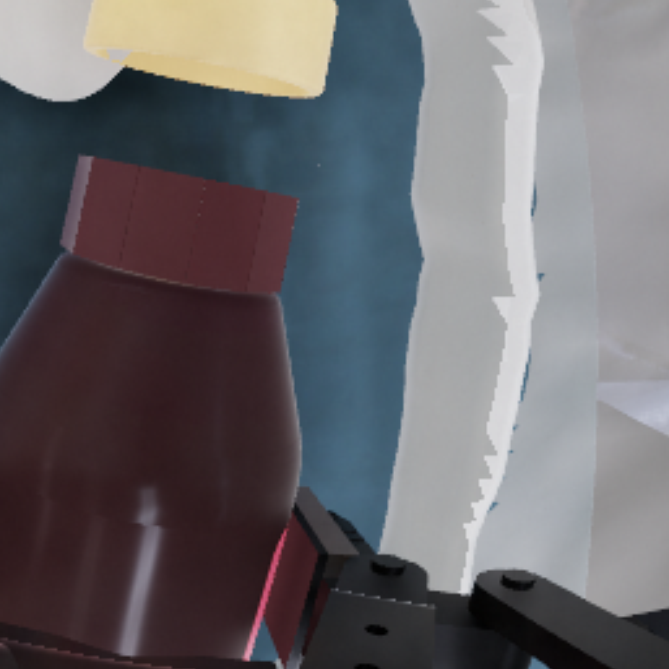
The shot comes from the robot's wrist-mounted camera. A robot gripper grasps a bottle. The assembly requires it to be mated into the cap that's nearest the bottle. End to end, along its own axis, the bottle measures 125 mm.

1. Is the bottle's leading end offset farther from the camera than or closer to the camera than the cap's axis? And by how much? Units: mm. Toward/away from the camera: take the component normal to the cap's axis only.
Can't tell exactly from this view: probably between 13.0 mm closer and 7.0 mm farther. I'd look again from closer, or from another side.
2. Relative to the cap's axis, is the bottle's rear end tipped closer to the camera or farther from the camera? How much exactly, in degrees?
3 degrees closer
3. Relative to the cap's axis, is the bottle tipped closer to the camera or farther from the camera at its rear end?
closer
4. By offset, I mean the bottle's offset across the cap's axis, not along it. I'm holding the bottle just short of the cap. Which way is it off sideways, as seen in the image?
Right.
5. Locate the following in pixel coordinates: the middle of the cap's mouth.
[201, 74]
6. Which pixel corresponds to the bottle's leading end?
[190, 178]
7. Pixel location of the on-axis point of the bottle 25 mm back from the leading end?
[160, 324]
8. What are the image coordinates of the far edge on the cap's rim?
[200, 83]
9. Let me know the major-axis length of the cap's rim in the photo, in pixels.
217
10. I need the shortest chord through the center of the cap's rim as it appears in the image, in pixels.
21
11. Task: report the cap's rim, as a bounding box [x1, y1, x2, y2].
[96, 48, 309, 96]
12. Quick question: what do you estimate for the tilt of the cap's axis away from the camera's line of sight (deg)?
85
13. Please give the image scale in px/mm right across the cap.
5.7
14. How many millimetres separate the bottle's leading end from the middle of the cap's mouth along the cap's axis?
18.0 mm
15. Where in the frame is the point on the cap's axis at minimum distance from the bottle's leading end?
[181, 174]
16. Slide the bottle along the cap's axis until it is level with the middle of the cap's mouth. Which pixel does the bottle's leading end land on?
[211, 71]
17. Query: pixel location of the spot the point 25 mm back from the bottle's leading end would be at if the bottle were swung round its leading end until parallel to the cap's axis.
[161, 322]
